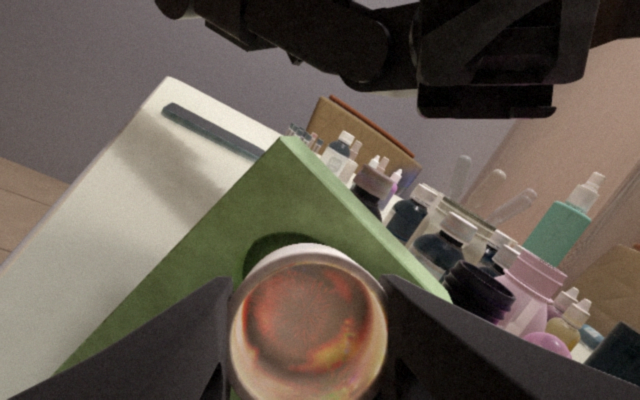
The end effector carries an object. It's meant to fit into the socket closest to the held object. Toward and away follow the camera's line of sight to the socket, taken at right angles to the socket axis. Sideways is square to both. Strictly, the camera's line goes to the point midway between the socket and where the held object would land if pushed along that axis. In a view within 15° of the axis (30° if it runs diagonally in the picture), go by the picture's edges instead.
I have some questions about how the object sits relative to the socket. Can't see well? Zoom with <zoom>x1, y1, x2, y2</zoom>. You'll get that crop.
<zoom>130, 30, 500, 400</zoom>
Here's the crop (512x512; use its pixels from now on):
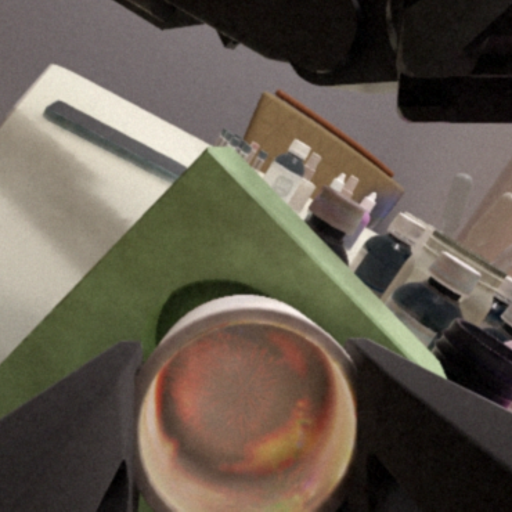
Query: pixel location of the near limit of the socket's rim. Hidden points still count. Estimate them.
(258,289)
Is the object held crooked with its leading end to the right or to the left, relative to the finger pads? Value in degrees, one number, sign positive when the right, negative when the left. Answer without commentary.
0
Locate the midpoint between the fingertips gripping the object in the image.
(243,380)
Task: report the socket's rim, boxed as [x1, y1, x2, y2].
[138, 278, 306, 443]
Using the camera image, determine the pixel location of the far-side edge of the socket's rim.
(184,432)
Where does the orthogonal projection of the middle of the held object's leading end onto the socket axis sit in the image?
(194,406)
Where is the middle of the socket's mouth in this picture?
(220,363)
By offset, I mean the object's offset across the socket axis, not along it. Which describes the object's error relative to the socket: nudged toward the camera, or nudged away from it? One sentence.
It's nudged toward the camera.
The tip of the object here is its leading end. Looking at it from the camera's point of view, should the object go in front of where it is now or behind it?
behind
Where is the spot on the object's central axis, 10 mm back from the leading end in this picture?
(246,412)
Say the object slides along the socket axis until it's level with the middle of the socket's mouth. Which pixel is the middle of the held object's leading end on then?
(261,346)
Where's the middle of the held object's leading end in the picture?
(243,387)
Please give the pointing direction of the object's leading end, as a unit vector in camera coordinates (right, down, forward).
[-0.08, -0.05, 1.00]
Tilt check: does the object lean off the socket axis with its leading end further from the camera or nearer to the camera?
further
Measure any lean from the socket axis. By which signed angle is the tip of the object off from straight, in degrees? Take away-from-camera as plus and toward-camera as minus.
+11°
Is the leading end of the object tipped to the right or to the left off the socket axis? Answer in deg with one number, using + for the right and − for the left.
-9
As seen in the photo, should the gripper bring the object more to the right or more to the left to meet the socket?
It should bring it more to the left.
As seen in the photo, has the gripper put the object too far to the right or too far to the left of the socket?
It has put it too far to the right.
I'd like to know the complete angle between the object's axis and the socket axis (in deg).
14°
